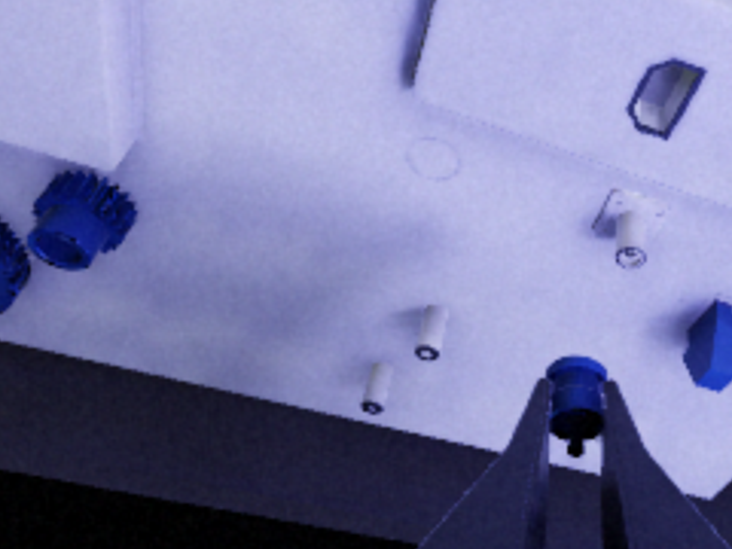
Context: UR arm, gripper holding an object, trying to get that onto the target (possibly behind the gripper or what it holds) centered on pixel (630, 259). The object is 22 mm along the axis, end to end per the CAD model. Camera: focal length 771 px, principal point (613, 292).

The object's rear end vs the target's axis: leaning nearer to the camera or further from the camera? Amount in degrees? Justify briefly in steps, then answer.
If it were straight, the object would be seen about 54° from end-on
It's seen about 52° from end-on
Its rear end leans 54 - 52 = 2° nearer to the camera, so its leading end points further from the camera
Final answer: 2 degrees nearer
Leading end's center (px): (576, 373)
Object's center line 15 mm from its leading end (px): (575, 426)
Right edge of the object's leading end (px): (607, 373)
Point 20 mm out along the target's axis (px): (630, 314)
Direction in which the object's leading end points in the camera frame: [-0.01, -0.72, 0.70]
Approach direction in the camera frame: [0.02, -0.74, 0.67]
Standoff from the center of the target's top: 40.2 mm
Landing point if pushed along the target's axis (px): (583, 253)
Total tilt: 2 degrees
